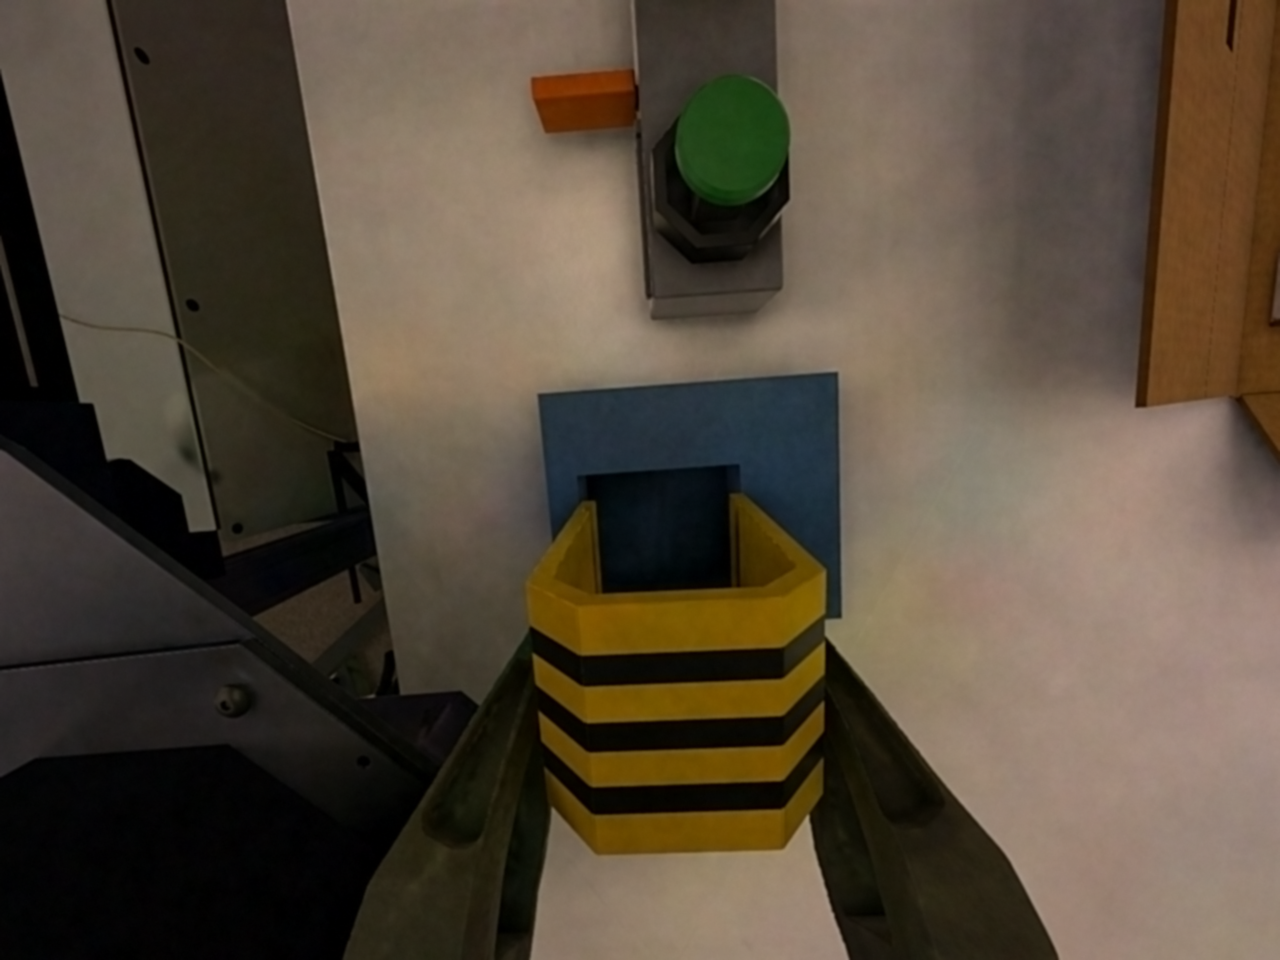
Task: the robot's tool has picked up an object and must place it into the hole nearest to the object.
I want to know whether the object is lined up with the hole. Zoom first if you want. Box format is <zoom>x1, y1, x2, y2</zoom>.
<zoom>390, 300, 840, 750</zoom>
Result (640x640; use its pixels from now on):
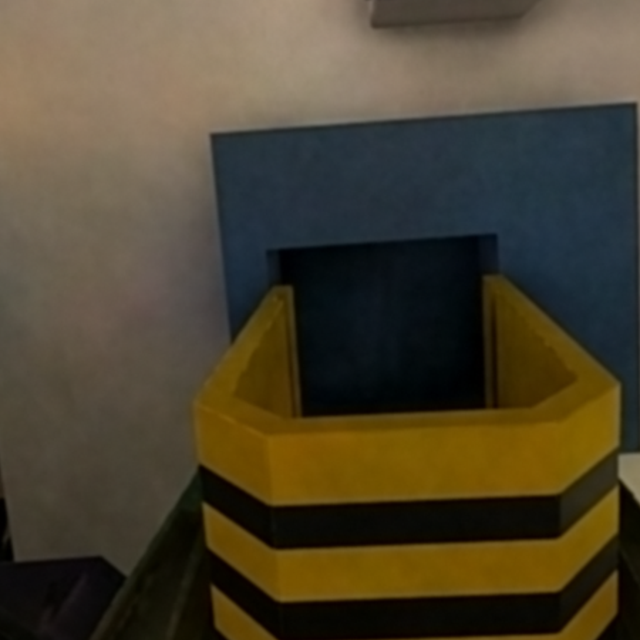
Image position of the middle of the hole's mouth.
(387, 337)
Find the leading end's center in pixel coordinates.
(391, 373)
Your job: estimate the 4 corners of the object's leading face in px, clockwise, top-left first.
(272, 286), (502, 274), (505, 457), (286, 467)
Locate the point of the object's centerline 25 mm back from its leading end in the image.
(395, 412)
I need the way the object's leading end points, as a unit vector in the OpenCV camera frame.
[0.02, -0.16, 0.99]
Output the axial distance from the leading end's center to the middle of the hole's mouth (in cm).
0.29
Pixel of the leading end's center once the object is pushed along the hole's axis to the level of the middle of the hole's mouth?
(390, 370)
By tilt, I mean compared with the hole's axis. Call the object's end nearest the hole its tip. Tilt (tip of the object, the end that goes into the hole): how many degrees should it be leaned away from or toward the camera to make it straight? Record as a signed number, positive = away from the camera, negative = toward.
1.8°
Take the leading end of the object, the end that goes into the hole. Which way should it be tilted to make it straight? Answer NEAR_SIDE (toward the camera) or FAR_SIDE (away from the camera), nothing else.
FAR_SIDE
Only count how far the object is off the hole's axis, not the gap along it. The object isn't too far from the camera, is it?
Yes, it is.
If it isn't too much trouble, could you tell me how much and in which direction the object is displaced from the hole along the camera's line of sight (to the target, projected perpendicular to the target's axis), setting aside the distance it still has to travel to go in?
8.8 mm away from the camera
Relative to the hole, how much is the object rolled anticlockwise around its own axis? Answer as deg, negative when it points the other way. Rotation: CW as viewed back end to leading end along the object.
-1.0
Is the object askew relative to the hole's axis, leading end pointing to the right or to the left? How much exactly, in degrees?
1.3 degrees right
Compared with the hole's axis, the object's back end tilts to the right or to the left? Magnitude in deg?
1.3 degrees left
